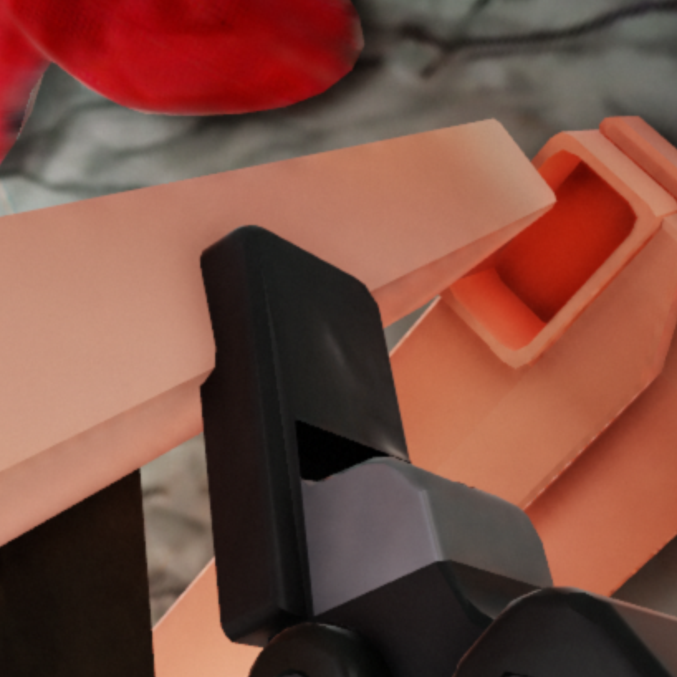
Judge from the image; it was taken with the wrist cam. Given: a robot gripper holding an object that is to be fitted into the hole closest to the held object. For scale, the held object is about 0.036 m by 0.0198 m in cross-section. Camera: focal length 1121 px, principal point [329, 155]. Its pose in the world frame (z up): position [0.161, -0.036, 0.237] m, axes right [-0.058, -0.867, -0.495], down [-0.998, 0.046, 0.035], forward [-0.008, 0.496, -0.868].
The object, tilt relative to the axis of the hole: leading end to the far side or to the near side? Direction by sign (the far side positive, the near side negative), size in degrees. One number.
2

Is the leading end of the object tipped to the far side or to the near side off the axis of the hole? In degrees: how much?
2° to the far side

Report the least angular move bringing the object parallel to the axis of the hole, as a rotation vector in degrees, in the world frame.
[-3, 3, 0]

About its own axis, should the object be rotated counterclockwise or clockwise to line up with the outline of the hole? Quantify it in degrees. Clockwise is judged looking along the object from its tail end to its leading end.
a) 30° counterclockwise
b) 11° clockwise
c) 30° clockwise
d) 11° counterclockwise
d

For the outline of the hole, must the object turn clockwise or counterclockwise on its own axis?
counterclockwise

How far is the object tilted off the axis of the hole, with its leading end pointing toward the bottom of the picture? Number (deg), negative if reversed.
-4

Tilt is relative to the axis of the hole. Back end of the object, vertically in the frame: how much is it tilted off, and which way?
4°, down

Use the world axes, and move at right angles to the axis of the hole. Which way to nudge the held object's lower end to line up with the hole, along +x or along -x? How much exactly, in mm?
7.3 mm -x

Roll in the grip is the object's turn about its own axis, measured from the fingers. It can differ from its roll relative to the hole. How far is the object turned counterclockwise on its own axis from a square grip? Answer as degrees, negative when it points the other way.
6

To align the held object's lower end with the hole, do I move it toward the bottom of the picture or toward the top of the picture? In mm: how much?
10.4 mm down

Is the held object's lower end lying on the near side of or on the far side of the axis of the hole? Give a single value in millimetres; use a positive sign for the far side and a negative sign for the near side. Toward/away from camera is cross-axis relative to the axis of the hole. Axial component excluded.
12.8

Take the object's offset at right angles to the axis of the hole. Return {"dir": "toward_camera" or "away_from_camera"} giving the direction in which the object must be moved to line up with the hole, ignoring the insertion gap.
{"dir": "toward_camera"}

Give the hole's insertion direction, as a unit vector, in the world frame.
[0.00, 0.00, -1.00]

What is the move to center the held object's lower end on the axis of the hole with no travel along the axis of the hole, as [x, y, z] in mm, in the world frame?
[-7.3, -14.8, 0.0]

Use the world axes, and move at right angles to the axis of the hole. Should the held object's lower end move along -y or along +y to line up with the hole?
-y
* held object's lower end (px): [453, 215]
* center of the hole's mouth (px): [538, 251]
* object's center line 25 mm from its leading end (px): [402, 236]
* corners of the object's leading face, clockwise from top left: [356, 228], [493, 114], [560, 201], [415, 311]
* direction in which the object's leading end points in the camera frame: [0.44, -0.09, 0.89]
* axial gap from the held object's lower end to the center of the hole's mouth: 3.6 mm
